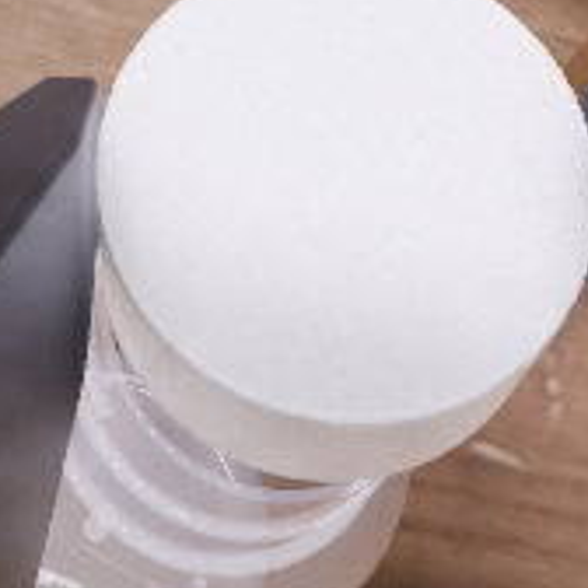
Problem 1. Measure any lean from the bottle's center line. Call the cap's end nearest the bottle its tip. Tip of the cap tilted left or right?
Right
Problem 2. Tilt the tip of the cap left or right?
Left
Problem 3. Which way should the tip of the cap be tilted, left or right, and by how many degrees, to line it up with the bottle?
Left, 14 degrees
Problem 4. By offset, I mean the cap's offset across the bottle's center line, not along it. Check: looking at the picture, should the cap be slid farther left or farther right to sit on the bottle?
Farther left
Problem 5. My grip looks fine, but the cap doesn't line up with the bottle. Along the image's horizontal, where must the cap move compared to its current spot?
To the left of it.
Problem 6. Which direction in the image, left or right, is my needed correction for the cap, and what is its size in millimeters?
Left, 1 mm
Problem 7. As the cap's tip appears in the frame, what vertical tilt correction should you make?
Tip tilted down
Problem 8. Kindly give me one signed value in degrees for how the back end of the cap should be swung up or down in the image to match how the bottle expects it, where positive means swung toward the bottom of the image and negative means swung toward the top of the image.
-5°
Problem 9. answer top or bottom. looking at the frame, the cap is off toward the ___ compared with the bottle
top
